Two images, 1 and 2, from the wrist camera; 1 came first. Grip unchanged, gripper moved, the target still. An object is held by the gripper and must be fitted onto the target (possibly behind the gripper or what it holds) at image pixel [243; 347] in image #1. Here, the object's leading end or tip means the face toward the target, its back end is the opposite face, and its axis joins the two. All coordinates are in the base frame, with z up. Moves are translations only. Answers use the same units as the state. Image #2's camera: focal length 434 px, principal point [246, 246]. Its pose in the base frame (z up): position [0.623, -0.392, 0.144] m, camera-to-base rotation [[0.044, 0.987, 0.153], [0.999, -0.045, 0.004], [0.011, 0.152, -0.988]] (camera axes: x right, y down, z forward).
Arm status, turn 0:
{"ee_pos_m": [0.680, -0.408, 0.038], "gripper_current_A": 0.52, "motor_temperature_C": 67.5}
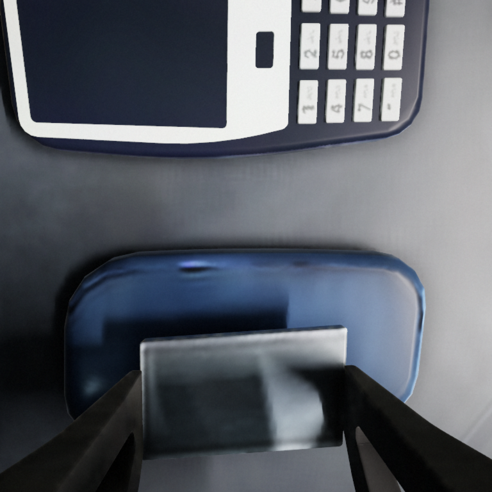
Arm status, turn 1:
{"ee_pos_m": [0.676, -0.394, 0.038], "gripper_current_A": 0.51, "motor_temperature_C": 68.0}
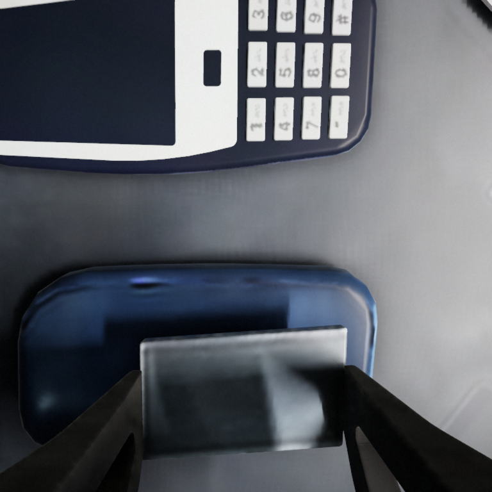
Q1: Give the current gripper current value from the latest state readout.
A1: 0.51 A
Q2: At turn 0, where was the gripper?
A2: [0.680, -0.408, 0.038]
